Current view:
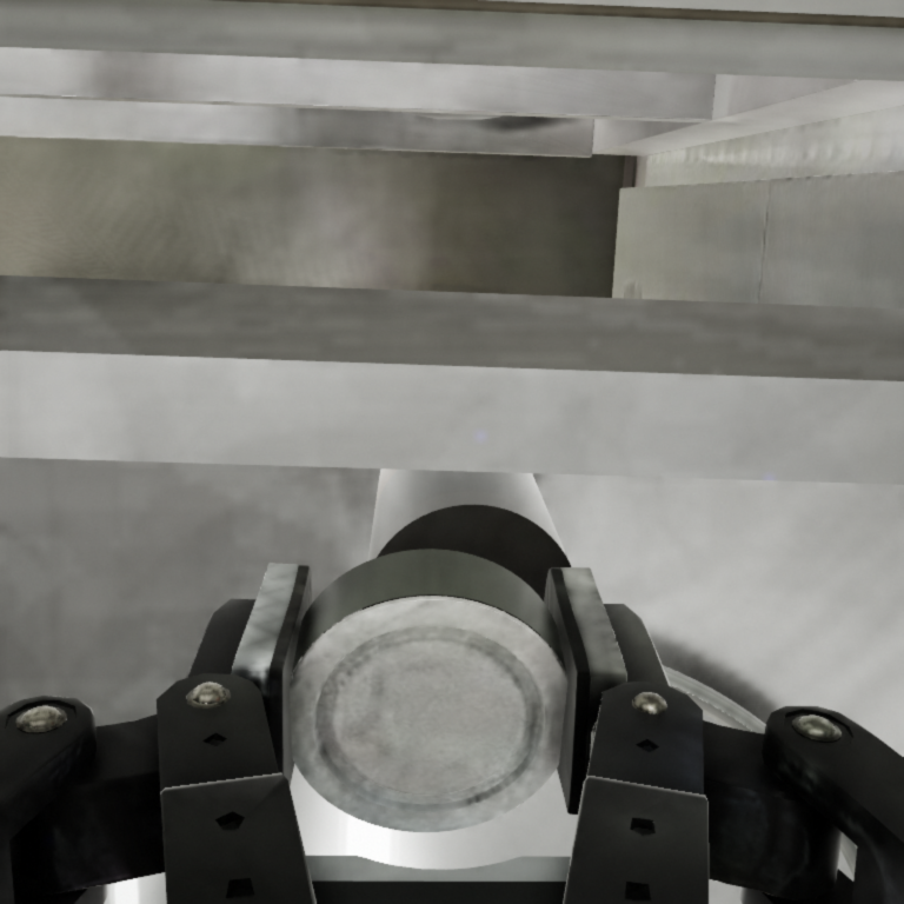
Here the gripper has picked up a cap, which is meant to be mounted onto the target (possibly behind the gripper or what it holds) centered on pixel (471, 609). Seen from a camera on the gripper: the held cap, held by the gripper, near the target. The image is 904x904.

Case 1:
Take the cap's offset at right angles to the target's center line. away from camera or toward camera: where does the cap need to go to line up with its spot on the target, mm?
away from camera, 6 mm
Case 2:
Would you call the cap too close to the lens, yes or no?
Yes
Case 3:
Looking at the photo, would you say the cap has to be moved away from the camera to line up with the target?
Yes
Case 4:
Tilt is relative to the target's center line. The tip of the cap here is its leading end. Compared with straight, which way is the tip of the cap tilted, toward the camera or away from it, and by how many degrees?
Toward the camera, 12°
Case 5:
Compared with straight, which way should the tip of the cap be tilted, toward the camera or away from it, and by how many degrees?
Away from the camera, 12°
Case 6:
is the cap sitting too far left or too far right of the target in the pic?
too far left
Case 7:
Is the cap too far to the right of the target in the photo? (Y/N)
N
